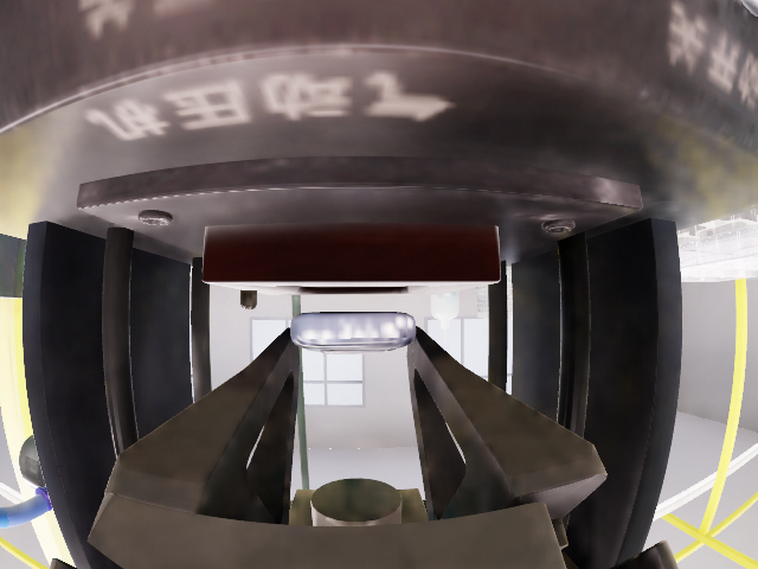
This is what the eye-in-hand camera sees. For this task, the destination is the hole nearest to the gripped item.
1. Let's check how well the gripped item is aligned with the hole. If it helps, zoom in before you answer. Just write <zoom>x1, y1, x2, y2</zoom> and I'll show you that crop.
<zoom>190, 130, 490, 430</zoom>
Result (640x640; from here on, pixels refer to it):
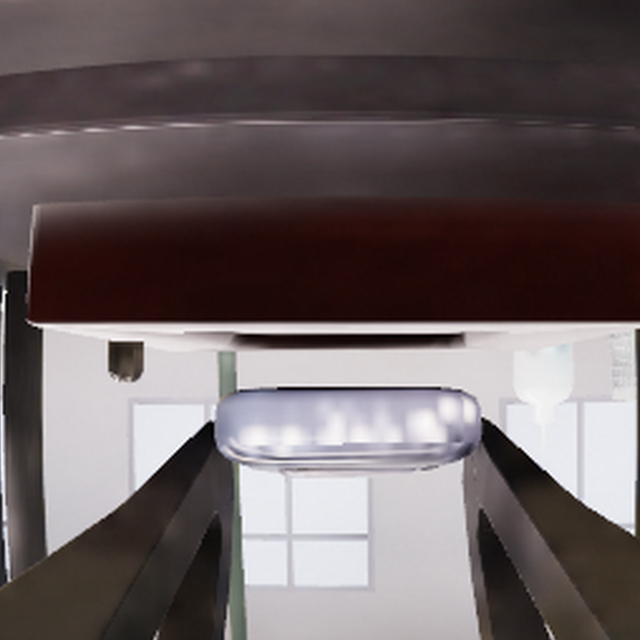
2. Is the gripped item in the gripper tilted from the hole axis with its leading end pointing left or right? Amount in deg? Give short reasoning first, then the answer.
Leading end at [345, 405]
10 mm back along its center line: [346, 467]
If it were straight, that would be at [345, 466]
The difference has a component of 0.4 px right
At about 6.15 px/mm, that's 0.4 / 6.15 = 0.1 mm
Its rear end leans asin(0.1 / 10) = 1° that way, so its leading end points left
Final answer: left, 1 degree
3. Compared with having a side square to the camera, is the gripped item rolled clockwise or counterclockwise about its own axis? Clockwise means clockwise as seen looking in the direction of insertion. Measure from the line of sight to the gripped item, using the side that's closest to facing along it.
clockwise
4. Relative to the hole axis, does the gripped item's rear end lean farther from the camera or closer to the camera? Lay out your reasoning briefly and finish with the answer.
If it were straight, the gripped item would be seen about 92° from end-on
It's seen about 83° from end-on
Its rear end leans 92 - 83 = 9° closer to the camera, so its leading end points farther from the camera
Final answer: closer
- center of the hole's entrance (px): [347, 342]
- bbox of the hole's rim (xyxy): [166, 330, 521, 349]
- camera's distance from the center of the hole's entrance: 12.3 cm
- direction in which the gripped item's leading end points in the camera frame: [-0.02, -0.97, 0.22]
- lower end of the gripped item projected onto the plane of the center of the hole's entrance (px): [345, 341]
